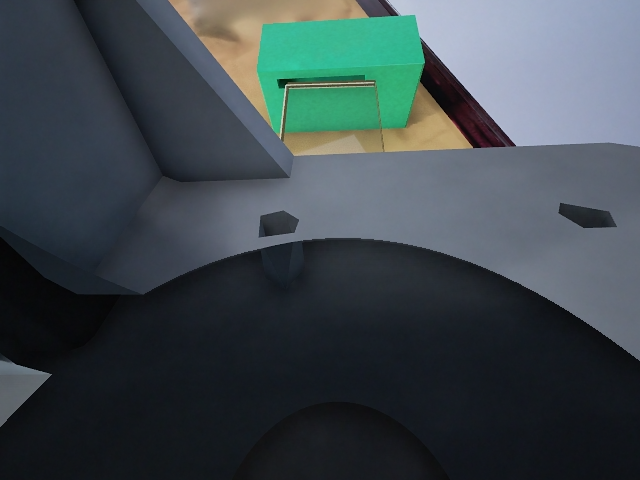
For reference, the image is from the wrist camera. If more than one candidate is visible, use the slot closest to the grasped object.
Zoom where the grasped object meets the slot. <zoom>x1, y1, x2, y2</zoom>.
<zoom>250, 0, 480, 230</zoom>
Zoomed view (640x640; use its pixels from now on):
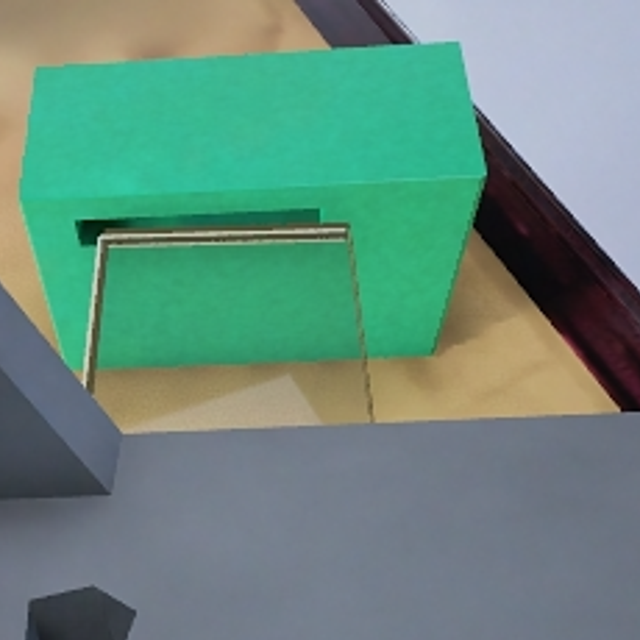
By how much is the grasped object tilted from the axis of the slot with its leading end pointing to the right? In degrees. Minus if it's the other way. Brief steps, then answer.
Leading end at [224, 228]
30 mm back along its center line: [225, 333]
If it were straight, that would be at [226, 339]
The difference has a component of 1.6 px to the left
At about 5.27 px/mm, that's 1.6 / 5.27 = 0.3 mm
Its back end leans asin(0.3 / 30) = 1° that way, so its leading end points to the right
So: 1
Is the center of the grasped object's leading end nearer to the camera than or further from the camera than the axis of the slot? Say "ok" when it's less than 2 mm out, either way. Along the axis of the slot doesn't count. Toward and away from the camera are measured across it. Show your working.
Leading end at [224, 228], slot at [199, 227]
Gap along the axis ≈ 16.9 mm
Pushed straight in, it lands at [224, 172]
Its miss has a component of 54.5 px nearer to the camera
Scale that way ≈ 4.2 px/mm
Offset = 54.5 / 4.2 = 13.0 mm
So: nearer
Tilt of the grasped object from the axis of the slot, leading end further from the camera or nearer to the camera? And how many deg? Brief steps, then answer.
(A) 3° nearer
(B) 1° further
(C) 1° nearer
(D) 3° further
Leading end at [224, 228]
30 mm back along its center line: [225, 333]
If it were straight, that would be at [226, 339]
The difference has a component of 5.8 px nearer to the camera
At about 4.07 px/mm, that's 5.8 / 4.07 = 1.4 mm
Its back end leans asin(1.4 / 30) = 3° that way, so its leading end points further from the camera
So: D
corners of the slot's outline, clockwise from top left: [74, 220], [324, 207], [321, 234], [80, 246]
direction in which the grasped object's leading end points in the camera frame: [0.01, -0.90, 0.43]
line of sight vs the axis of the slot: 38°
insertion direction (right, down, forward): [0.00, -0.92, 0.39]
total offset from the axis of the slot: 14.1 mm
